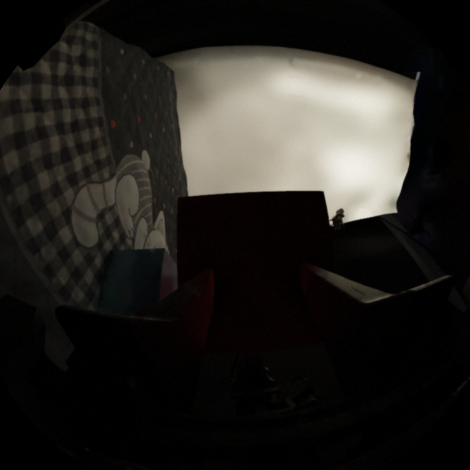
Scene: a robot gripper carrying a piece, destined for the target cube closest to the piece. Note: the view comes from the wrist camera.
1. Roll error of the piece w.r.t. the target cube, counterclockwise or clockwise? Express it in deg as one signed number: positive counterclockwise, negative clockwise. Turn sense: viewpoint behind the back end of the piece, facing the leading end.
20

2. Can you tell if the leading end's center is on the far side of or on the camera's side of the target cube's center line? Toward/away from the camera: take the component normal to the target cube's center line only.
Camera's side

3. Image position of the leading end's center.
(194,275)

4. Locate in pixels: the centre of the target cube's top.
(172,290)

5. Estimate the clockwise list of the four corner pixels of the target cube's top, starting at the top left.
(165,247), (182,272), (180,325), (157,317)

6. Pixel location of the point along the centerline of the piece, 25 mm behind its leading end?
(223,274)

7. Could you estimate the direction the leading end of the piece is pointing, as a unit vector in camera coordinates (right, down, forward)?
[-1.00, 0.05, 0.01]

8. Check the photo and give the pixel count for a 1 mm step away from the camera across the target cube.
0.3

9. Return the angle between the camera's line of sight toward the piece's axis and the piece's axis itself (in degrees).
77

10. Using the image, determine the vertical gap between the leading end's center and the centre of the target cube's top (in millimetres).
24.8

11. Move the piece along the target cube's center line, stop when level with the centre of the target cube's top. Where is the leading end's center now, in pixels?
(167,275)
